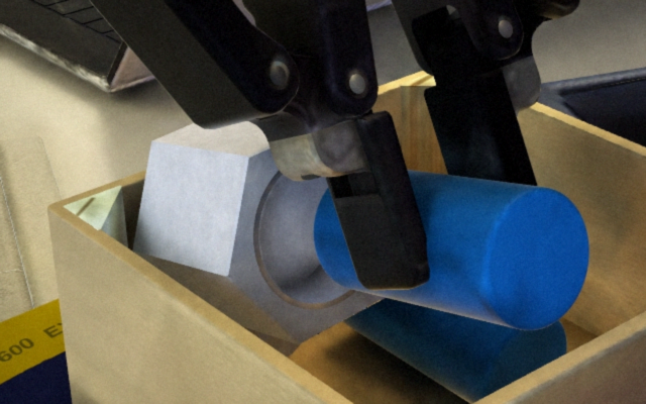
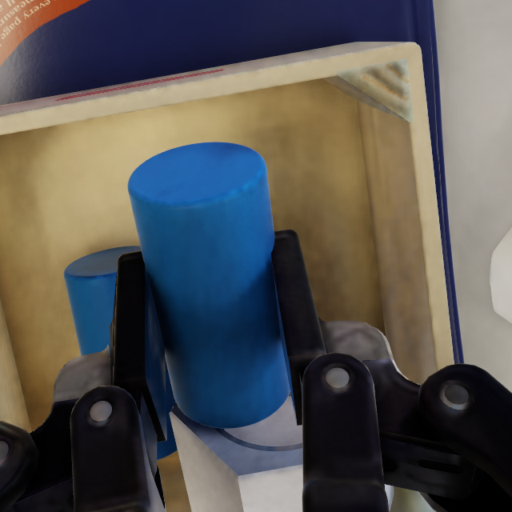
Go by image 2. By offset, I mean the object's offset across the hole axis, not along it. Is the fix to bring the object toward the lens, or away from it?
Toward the lens, 3.0 mm.
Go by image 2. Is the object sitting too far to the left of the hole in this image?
Yes
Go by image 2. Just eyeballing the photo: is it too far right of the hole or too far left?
It's too far left.
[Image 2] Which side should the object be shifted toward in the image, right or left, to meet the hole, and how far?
Right, 10.8 mm
